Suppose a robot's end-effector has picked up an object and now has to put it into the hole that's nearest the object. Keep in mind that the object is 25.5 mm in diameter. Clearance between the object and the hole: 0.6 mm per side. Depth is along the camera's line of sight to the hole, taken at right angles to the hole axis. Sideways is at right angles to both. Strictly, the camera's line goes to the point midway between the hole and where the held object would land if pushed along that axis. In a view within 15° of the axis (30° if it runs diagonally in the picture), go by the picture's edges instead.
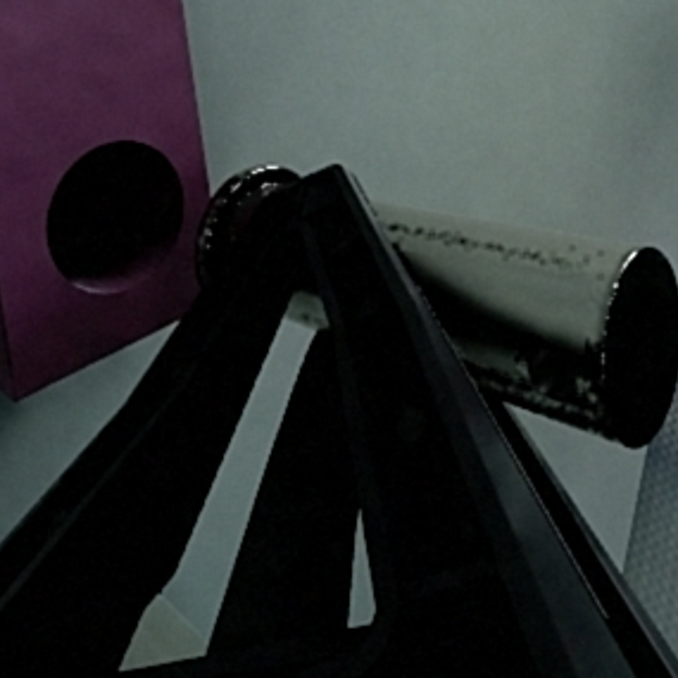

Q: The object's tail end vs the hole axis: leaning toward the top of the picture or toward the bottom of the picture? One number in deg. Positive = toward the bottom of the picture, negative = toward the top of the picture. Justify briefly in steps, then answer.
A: Leading end at [257, 241]
50 mm back along its center line: [522, 312]
If it were straight, that would be at [523, 313]
The difference has a component of 1.4 px toward the top of the picture
At about 8.93 px/mm, that's 1.4 / 8.93 = 0.2 mm
Its tail end leans asin(0.2 / 50) = 0° that way
Answer: 0
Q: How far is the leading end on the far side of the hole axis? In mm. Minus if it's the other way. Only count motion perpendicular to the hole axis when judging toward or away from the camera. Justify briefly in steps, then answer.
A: Leading end at [257, 241], hole at [120, 215]
Gap along the axis ≈ 23.3 mm
Pushed straight in, it lands at [180, 220]
Its miss has a component of 58.5 px further from the camera
Scale that way ≈ 4.63 px/mm
Offset = 58.5 / 4.63 = 12.6 mm
Answer: +12.6
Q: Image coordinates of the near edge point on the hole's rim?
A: [52, 197]
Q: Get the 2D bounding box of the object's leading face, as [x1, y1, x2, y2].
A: [192, 164, 312, 321]
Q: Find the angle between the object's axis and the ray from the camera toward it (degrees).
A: 40 degrees
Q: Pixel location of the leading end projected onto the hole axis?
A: [193, 237]
